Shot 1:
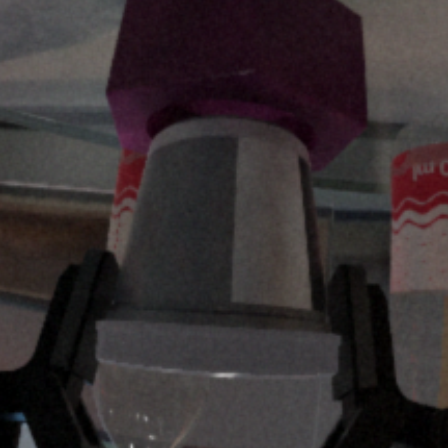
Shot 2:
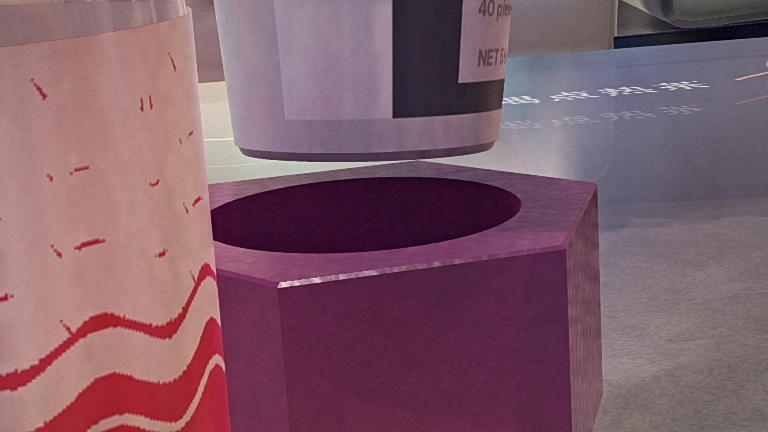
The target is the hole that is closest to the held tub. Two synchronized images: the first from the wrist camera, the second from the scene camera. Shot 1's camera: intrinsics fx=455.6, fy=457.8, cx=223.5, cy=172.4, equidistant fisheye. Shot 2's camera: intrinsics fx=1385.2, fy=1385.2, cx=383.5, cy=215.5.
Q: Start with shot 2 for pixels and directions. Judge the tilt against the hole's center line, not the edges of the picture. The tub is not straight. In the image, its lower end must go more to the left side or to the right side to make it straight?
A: right

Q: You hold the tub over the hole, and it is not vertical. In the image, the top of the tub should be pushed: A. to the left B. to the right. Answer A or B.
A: A

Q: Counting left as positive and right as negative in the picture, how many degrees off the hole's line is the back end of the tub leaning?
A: -2.4°

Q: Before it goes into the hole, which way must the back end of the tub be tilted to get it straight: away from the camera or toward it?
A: The back end must be tilted 5.3° toward the camera.

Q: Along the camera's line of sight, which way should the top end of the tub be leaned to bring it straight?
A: Toward the camera

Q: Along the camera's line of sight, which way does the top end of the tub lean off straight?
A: Away from the camera

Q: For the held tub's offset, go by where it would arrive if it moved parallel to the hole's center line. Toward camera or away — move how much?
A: 11.4 mm toward the camera.

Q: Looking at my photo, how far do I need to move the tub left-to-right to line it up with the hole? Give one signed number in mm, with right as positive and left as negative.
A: -2.2 mm

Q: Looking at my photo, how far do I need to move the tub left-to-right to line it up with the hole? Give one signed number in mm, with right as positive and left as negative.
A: -2.2 mm
